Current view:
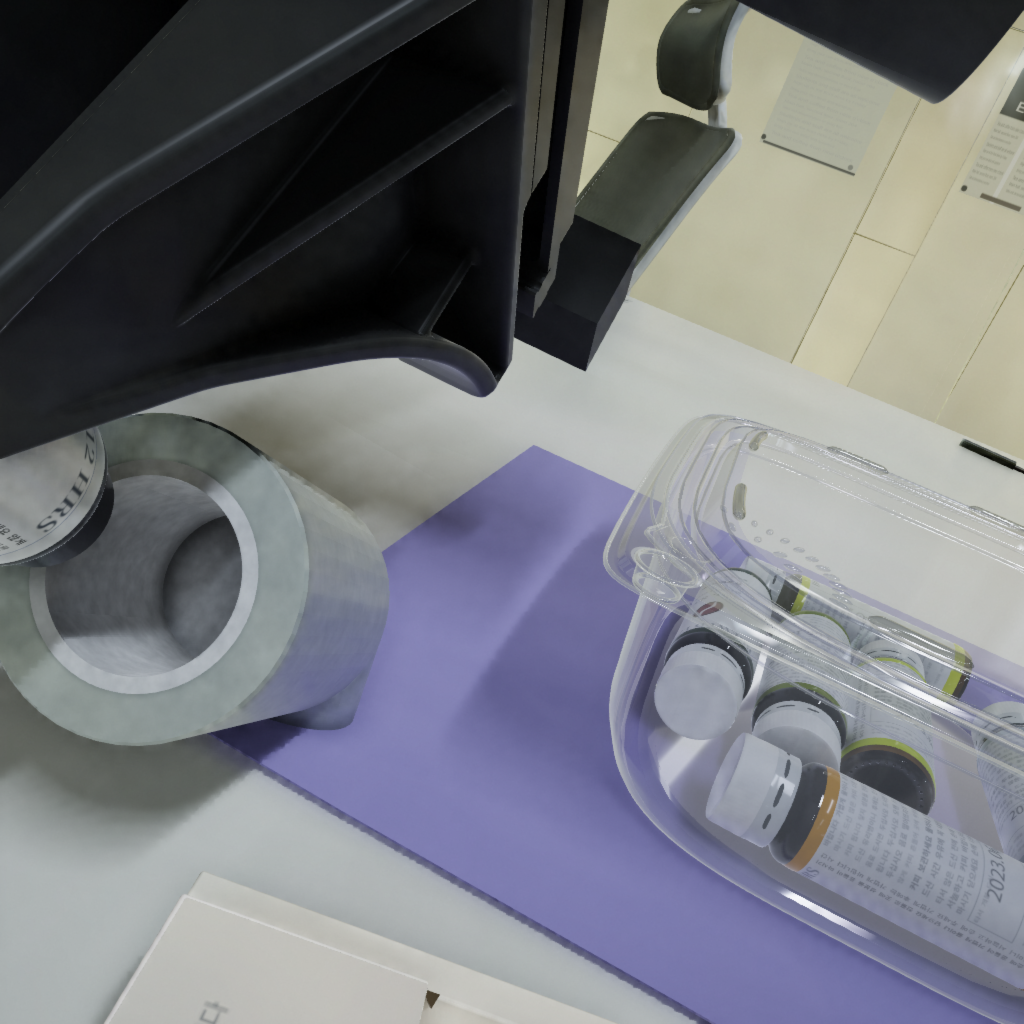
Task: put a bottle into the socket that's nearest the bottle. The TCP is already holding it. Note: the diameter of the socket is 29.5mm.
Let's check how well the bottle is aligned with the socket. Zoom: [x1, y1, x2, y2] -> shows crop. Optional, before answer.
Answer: [0, 300, 460, 760]
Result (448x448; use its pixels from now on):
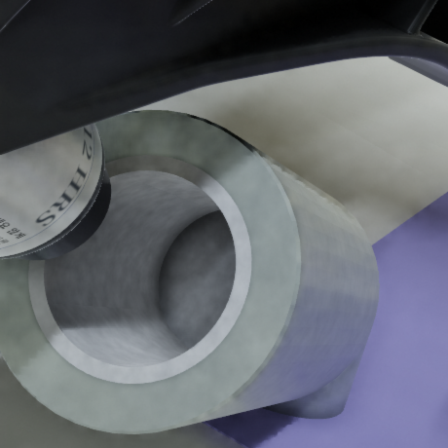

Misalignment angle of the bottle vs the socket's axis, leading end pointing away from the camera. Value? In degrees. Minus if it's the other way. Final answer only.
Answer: 3

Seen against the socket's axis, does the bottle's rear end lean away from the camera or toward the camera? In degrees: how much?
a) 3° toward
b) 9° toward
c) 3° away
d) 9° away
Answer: a

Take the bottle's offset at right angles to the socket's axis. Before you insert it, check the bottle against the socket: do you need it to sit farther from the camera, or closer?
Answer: Closer

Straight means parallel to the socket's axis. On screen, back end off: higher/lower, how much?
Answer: Higher, 13°
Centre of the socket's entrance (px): (139, 267)
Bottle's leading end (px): (45, 199)
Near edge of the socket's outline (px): (232, 288)
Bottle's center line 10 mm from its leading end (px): (10, 171)
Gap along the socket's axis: 0.012 m
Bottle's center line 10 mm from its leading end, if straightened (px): (0, 186)
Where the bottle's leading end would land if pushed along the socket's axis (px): (92, 212)
